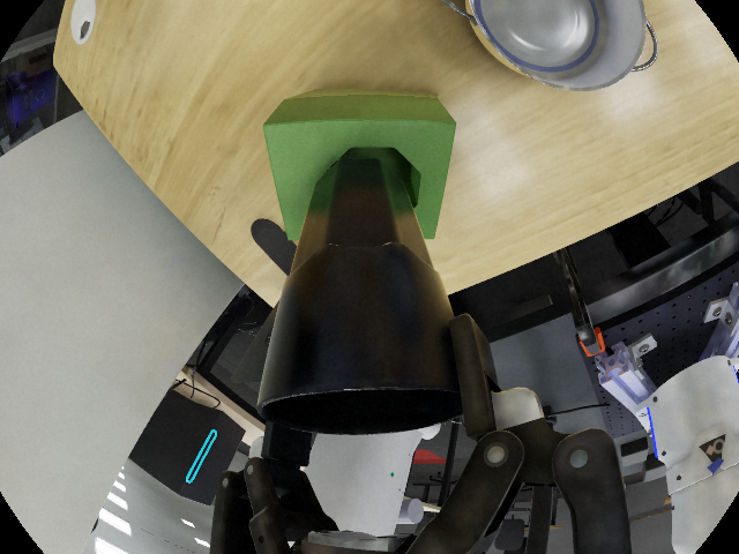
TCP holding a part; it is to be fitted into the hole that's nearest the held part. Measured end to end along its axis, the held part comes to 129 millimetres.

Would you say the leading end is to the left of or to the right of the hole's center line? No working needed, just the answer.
Left
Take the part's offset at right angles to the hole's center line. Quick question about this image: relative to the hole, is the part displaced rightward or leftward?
It's displaced leftward.
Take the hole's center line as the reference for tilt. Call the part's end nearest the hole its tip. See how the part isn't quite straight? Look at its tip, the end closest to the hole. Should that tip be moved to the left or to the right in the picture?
Right
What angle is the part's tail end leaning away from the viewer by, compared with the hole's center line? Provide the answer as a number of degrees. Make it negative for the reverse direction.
+0.7
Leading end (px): (359, 194)
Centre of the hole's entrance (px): (372, 189)
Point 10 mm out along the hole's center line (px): (372, 198)
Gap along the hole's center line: 4.5 mm
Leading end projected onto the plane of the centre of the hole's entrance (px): (359, 190)
